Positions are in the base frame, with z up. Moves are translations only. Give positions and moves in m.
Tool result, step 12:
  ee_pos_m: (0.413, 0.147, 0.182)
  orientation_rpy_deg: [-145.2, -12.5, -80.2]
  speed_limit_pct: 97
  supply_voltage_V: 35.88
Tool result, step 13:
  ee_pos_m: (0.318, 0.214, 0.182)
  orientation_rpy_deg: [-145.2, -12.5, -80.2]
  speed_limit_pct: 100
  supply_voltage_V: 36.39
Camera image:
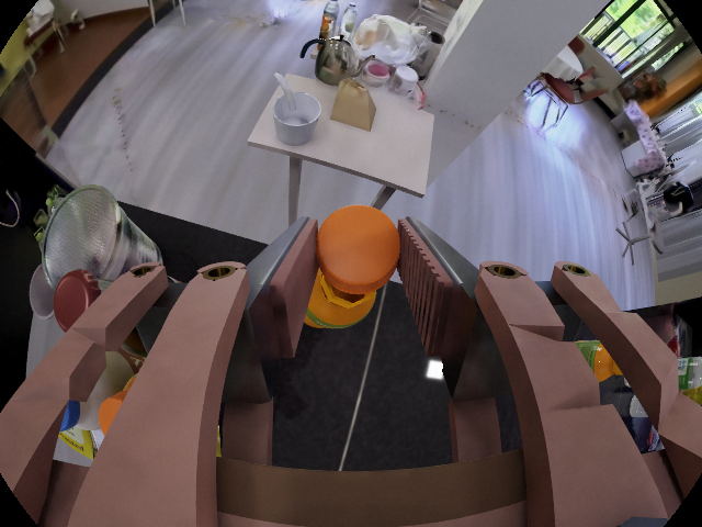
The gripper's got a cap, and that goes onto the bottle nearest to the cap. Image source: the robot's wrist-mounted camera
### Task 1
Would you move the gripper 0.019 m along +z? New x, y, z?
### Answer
(0.318, 0.214, 0.201)

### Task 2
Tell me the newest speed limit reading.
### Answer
100%

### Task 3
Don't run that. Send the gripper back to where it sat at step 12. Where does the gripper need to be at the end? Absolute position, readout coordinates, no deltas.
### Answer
(0.413, 0.147, 0.182)
